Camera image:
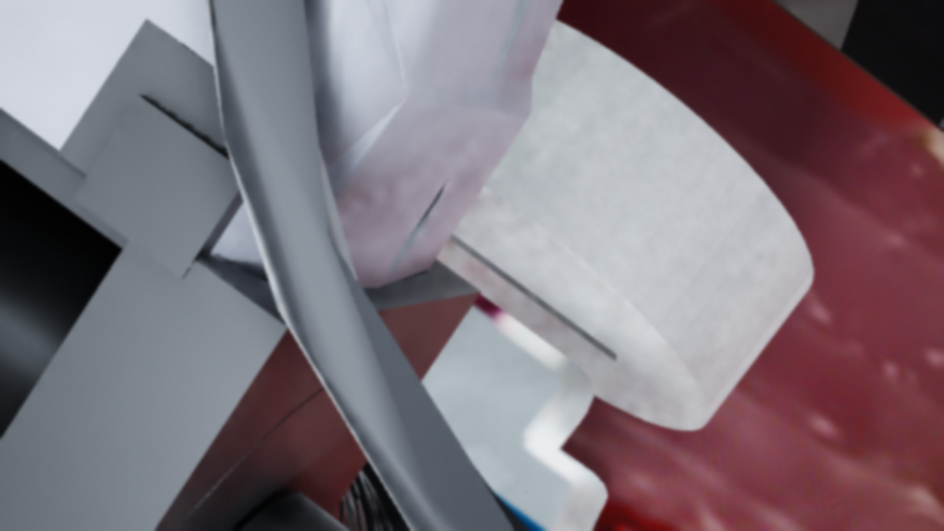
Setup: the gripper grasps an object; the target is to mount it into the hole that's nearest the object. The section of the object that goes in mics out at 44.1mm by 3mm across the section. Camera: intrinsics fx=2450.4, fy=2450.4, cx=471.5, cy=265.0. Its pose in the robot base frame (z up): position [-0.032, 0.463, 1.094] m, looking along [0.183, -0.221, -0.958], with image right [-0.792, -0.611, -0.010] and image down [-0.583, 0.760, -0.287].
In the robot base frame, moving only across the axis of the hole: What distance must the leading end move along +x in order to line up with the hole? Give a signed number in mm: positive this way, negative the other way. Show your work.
Move right ≈ -2.6 mm, along [-0.99, 0.00, -0.16]
Move to the far side ≈ -0.6 mm, along [0.16, 0.00, -0.99]
x: -2.6 × -0.99 + -0.6 × 0.16 = 2.5 mm
Answer: 2.5
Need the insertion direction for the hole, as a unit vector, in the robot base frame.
[0.00, -1.00, 0.00]
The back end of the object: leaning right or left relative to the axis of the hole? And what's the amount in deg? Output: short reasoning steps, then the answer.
Leading end at [511, 316]
10 mm back along its center line: [479, 359]
If it were straight, that would be at [478, 357]
The difference has a component of 1.3 px right
At about 5.34 px/mm, that's 1.3 / 5.34 = 0.2 mm
Its back end leans asin(0.2 / 10) = 1° that way, so its leading end points left
Answer: 1 deg right
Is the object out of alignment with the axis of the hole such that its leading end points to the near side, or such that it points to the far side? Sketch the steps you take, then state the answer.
Leading end at [511, 316]
10 mm back along its center line: [479, 359]
If it were straight, that would be at [478, 357]
The difference has a component of 1.0 px to the far side
At about 1.04 px/mm, that's 1.0 / 1.04 = 1.0 mm
Its back end leans asin(1.0 / 10) = 6° that way, so its leading end points to the near side
Answer: near side
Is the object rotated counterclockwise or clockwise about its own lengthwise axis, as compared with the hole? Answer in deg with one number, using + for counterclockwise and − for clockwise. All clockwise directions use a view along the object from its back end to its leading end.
2
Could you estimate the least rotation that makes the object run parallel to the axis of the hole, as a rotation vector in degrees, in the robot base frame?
[6, 0, 0]
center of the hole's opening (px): [518, 285]
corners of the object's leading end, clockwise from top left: [426, 254], [596, 377], [597, 380], [428, 257]
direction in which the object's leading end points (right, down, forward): [0.60, -0.79, 0.12]
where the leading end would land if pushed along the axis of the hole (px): [528, 295]
